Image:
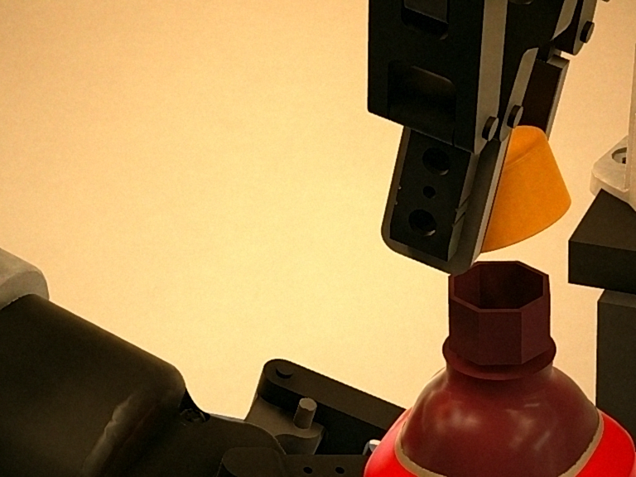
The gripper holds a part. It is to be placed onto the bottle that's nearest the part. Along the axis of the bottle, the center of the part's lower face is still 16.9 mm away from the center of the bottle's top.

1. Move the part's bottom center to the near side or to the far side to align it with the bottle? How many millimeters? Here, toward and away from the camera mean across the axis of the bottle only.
1.1 mm to the far side

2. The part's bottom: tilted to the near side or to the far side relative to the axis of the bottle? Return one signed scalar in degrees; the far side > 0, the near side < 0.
-9.3

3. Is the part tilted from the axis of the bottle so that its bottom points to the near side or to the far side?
Near side

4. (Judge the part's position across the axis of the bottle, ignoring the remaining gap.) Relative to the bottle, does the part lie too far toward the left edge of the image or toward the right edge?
It lies too far toward the right edge.

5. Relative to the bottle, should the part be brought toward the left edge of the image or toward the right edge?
It should be brought toward the left edge.

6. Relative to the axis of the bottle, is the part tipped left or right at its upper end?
Left

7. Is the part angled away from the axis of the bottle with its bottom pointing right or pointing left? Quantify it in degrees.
19.8° right

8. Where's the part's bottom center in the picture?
(508, 223)

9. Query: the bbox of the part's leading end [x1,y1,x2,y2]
[445, 192, 572, 255]

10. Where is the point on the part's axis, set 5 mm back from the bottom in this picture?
(500, 204)

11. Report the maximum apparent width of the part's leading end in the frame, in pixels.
135

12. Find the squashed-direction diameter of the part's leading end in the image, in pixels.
43

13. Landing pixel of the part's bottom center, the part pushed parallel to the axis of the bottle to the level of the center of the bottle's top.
(508, 288)
